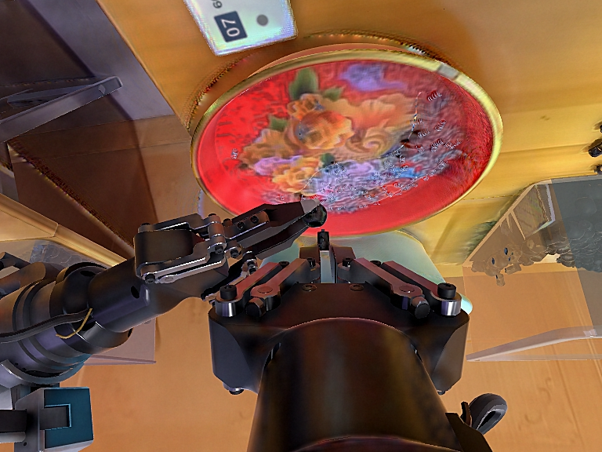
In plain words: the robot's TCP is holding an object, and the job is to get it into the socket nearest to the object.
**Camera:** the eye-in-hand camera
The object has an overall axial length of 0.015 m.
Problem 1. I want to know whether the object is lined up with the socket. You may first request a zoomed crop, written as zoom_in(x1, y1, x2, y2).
zoom_in(280, 200, 380, 300)
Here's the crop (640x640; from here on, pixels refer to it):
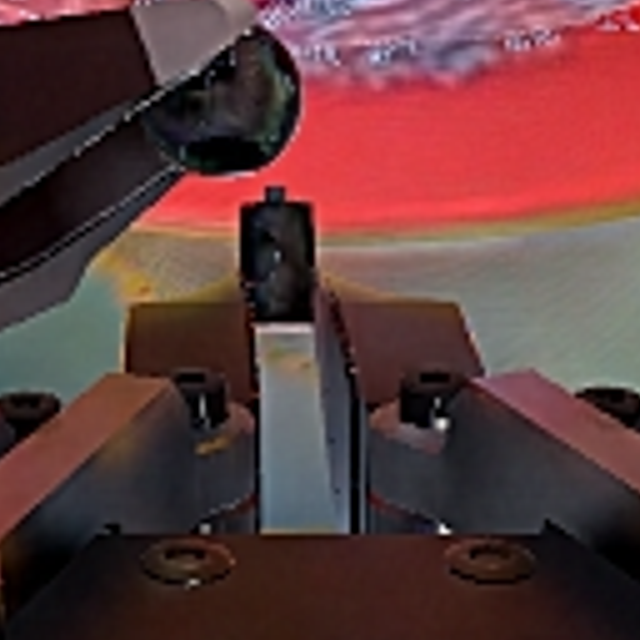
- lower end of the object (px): (275, 186)
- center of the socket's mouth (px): (222, 154)
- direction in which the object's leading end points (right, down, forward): [-0.01, -0.99, 0.16]
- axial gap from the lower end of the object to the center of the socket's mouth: 3.0 mm
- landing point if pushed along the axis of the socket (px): (274, 161)
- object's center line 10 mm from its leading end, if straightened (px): (278, 272)
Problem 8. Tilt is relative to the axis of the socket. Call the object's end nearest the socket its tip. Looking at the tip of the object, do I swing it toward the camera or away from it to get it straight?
Away
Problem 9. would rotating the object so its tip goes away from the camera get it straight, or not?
yes
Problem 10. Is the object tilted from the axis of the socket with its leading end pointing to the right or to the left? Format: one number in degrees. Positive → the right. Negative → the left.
1
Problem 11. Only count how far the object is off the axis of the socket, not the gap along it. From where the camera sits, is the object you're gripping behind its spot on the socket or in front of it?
Behind
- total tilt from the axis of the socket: 16°
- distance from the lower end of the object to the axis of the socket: 6.1 mm
